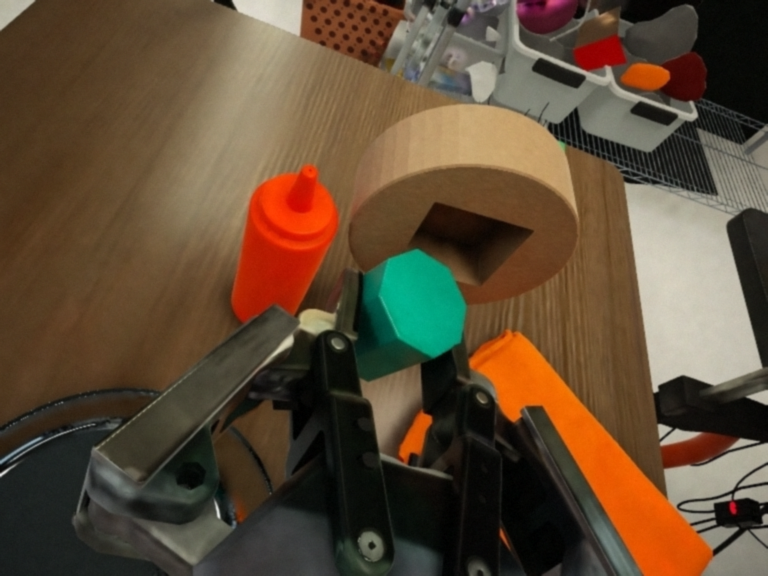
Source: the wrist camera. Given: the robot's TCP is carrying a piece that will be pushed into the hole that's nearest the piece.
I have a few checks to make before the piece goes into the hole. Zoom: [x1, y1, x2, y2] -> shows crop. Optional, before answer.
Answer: [180, 70, 630, 520]
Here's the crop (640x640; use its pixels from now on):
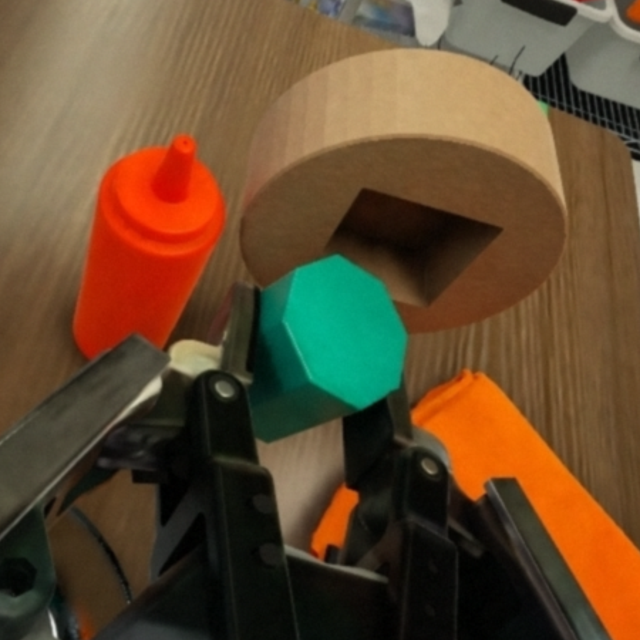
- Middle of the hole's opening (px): [398, 254]
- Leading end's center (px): [315, 295]
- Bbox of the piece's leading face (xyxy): [249, 250, 387, 332]
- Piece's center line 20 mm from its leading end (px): [302, 356]
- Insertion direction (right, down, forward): [0.07, -0.84, 0.53]
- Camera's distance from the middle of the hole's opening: 20.5 cm
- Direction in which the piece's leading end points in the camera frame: [0.19, -0.83, 0.53]
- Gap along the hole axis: 15.7 mm
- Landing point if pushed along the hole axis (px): [317, 250]
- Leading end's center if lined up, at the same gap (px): [399, 299]
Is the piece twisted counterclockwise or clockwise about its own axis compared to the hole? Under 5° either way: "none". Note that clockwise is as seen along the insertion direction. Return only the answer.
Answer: Clockwise
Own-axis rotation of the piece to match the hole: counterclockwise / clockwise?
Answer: Counterclockwise
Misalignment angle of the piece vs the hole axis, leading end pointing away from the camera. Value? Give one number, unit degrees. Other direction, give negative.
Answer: 1
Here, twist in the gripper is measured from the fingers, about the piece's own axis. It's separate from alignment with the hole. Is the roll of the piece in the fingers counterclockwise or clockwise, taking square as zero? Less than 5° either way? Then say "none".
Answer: Clockwise
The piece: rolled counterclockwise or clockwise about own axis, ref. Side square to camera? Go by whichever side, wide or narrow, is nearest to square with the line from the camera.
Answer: Clockwise
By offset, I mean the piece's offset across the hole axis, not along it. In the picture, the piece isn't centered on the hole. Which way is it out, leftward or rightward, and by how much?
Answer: Leftward, 23.3 mm
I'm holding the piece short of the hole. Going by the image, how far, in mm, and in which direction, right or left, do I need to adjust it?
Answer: 23.3 mm, right
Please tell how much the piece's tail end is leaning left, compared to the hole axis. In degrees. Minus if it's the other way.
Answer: 7
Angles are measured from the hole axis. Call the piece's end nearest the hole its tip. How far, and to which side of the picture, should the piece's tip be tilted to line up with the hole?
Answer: 7° to the left
